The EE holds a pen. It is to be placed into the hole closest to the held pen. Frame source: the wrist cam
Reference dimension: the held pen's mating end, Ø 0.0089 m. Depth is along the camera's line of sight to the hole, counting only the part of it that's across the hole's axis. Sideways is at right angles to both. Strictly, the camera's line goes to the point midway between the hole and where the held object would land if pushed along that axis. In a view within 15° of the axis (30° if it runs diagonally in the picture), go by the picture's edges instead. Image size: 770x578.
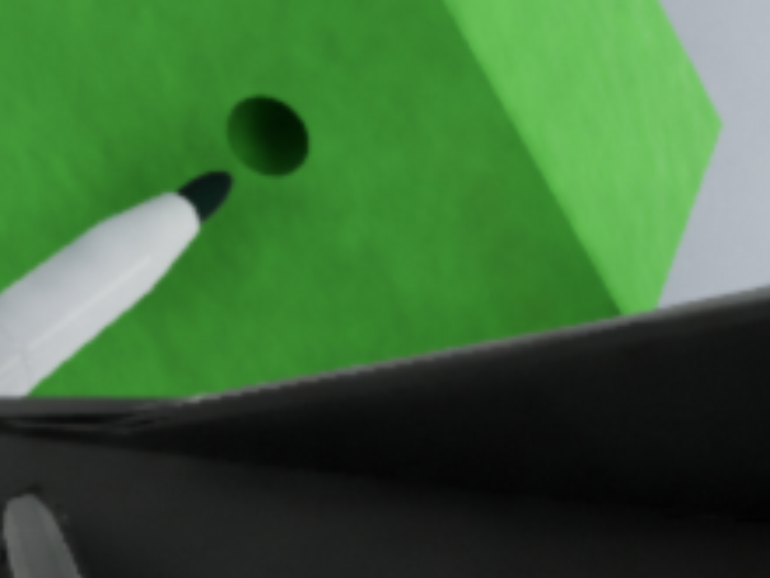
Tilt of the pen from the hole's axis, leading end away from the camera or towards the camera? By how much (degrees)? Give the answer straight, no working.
9.1° towards
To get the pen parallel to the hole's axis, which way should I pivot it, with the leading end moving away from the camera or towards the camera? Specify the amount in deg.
9.1° away
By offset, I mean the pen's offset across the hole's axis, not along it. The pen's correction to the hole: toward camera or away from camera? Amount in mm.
Toward camera, 4.0 mm.
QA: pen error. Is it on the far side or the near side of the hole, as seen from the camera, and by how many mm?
Far side, 4.0 mm
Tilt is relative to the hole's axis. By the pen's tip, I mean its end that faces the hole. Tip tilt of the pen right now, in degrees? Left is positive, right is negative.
-8.6°
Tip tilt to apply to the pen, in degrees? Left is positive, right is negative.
+8.6°
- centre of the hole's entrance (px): [267, 137]
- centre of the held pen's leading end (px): [229, 176]
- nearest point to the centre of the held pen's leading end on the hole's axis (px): [250, 155]
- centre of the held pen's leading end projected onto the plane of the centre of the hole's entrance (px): [245, 157]
